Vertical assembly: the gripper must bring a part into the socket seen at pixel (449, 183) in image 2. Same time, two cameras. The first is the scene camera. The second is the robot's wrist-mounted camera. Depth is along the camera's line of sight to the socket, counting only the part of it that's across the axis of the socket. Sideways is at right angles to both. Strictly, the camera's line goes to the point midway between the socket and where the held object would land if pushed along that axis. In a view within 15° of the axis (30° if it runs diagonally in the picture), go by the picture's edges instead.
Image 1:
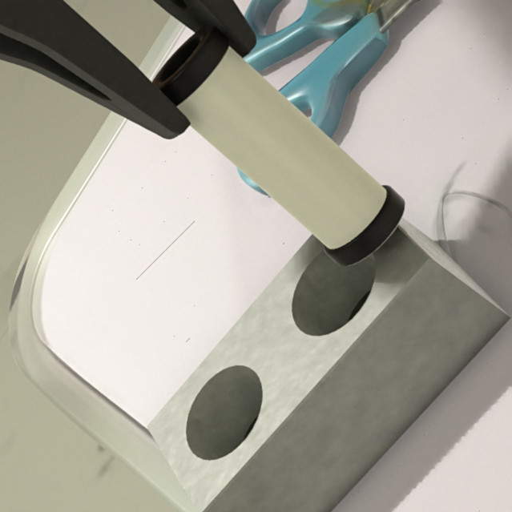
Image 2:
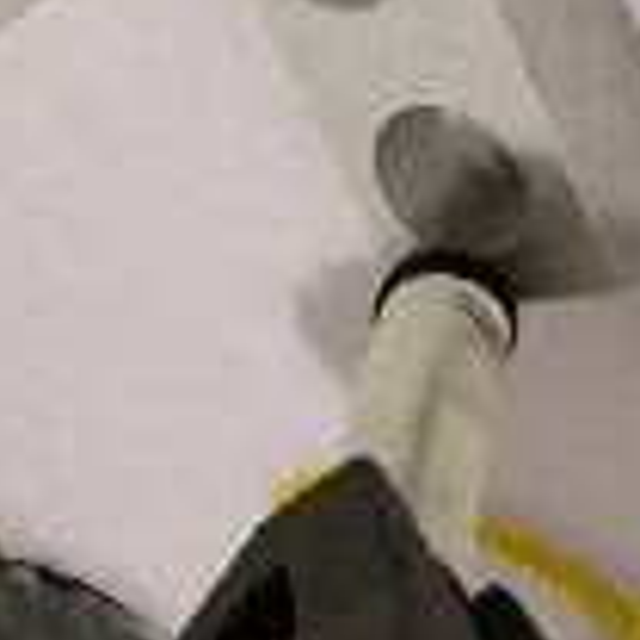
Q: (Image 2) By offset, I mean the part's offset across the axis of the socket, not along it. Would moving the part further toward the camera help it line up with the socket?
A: Yes

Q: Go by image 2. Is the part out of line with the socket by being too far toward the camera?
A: No

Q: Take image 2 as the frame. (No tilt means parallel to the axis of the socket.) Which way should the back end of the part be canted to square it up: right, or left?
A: It should be canted left.

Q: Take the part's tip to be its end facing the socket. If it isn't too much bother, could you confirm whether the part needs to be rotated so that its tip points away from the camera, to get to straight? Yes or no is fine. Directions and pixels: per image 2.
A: No

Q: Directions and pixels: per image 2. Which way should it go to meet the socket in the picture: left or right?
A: Left

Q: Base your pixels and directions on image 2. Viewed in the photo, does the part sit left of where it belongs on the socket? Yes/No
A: No

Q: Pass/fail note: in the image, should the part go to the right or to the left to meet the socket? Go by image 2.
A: To the left
